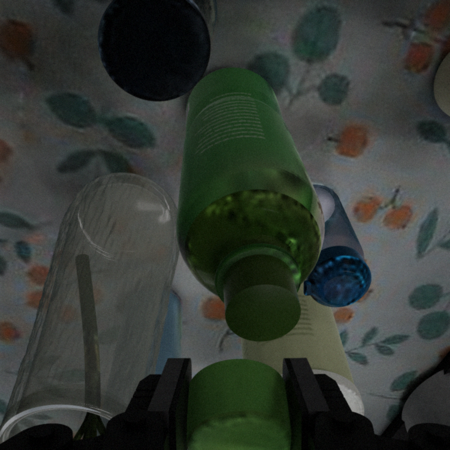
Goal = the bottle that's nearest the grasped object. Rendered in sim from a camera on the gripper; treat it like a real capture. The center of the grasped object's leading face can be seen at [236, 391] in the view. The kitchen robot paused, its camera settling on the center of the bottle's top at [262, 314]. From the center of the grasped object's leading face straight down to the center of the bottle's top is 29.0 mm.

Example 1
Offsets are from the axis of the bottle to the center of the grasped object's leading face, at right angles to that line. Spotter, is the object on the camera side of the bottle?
No
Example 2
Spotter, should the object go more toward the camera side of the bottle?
Yes
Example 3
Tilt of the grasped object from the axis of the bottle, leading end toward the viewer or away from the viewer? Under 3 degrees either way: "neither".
neither
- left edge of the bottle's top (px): [224, 318]
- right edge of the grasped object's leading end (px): [285, 387]
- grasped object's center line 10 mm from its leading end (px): [238, 421]
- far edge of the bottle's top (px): [265, 341]
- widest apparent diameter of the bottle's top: 76 px
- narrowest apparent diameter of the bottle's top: 56 px
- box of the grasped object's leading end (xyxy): [187, 358, 285, 421]
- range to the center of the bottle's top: 17.6 cm
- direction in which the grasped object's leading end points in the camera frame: [-0.03, -0.56, 0.83]
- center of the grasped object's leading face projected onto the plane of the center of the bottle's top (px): [231, 323]
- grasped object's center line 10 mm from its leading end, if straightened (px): [238, 420]
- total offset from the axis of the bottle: 11.3 mm
